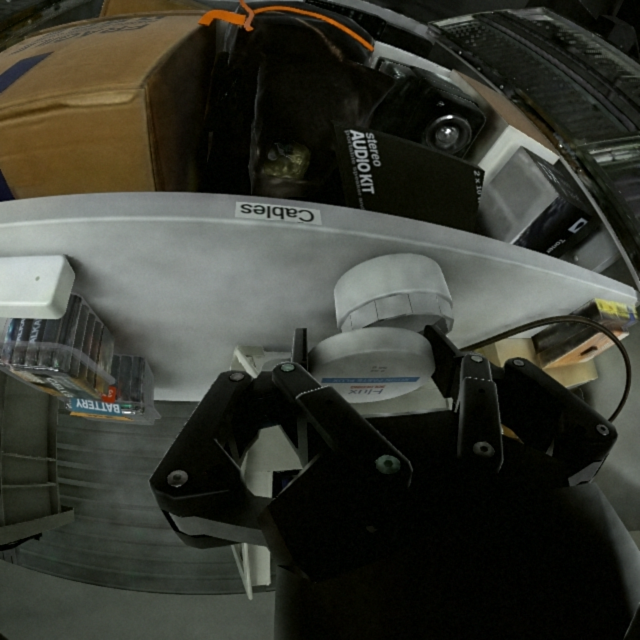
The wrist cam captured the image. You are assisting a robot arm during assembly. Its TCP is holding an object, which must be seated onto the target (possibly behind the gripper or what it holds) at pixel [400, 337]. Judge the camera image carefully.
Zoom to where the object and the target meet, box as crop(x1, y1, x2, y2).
crop(210, 240, 510, 540)
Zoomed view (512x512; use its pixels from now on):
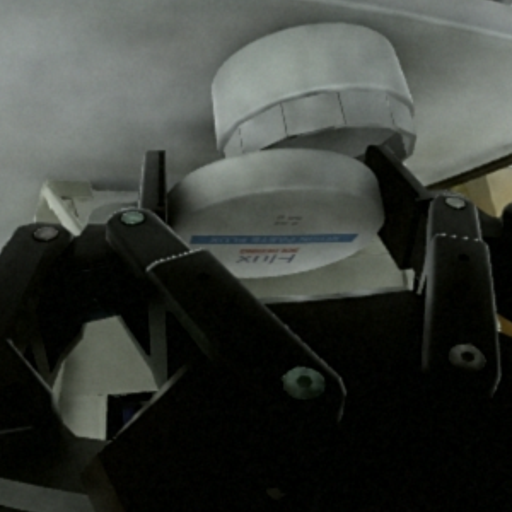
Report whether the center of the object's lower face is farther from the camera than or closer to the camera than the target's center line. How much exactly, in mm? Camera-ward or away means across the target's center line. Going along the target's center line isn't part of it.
1 mm farther
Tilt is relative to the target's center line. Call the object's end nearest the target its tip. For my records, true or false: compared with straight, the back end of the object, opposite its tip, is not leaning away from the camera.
True
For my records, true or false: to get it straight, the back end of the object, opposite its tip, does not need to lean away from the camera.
False
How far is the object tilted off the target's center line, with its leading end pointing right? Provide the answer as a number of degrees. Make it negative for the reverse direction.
1
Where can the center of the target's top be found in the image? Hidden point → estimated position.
(324, 166)
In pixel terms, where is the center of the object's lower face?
(270, 203)
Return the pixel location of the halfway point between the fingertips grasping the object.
(264, 169)
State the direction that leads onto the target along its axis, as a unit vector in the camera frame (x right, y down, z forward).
[-0.10, -0.90, 0.42]
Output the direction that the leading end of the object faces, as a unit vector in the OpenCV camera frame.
[-0.04, -0.83, 0.55]
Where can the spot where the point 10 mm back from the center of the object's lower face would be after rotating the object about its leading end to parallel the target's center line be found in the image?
(275, 236)
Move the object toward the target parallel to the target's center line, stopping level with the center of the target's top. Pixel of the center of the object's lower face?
(266, 178)
